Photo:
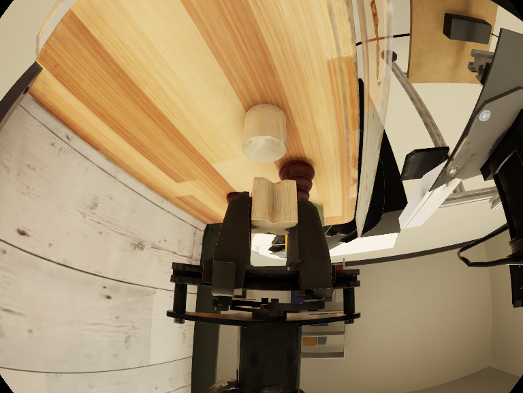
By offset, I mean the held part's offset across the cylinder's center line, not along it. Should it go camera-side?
Yes.
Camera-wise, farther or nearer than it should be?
Farther
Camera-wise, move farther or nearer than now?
Nearer
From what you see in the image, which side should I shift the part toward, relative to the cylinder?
The left
